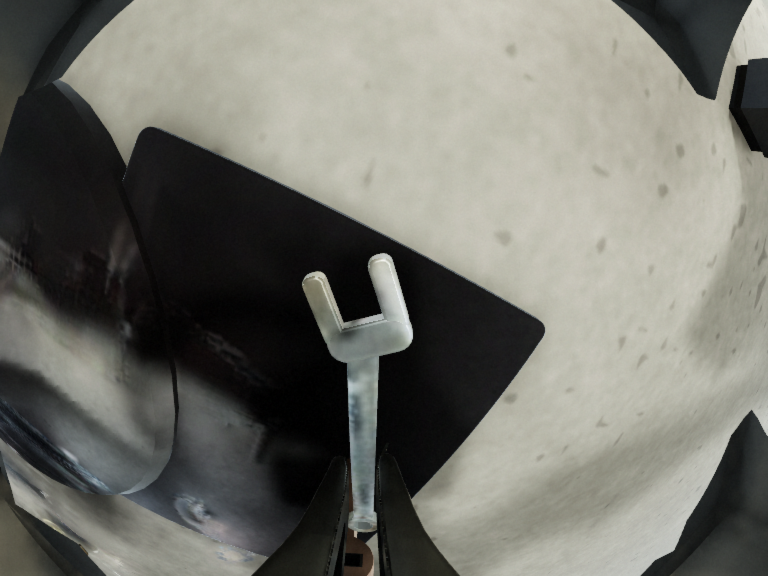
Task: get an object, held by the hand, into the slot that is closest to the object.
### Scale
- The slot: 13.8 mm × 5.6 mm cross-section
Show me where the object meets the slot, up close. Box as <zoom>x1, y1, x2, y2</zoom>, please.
<zoom>290, 426, 440, 576</zoom>
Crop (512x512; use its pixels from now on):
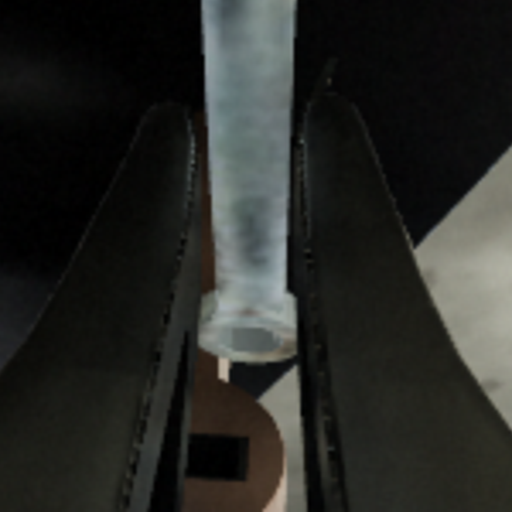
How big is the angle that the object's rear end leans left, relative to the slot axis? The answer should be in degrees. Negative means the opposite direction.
0.6
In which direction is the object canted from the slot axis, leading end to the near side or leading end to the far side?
Far side
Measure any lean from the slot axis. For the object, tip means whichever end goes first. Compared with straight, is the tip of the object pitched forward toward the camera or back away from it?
The tip is pitched back away from the camera.
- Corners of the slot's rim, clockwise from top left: (121, 430), (239, 438), (237, 478), (116, 469)
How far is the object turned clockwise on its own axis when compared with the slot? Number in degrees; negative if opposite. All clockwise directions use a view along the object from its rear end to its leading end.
0.1
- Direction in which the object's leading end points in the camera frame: [-0.03, 0.91, 0.40]
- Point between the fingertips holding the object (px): (250, 138)
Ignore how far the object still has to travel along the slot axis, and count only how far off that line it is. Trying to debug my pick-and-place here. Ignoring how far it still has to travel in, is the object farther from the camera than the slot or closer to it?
Farther
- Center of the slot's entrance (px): (178, 454)
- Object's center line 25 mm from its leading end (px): (249, 244)
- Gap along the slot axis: 0.0113 m
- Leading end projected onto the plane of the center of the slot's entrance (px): (252, 392)
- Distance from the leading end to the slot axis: 0.0128 m
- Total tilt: 5.1 degrees
